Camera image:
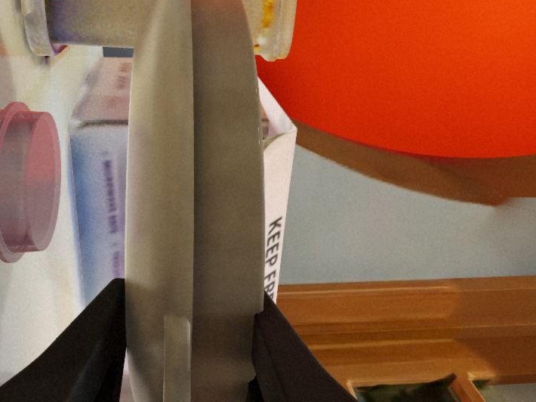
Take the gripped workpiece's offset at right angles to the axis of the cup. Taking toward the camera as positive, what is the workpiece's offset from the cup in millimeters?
-3.5 mm

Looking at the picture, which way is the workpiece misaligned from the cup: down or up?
Down
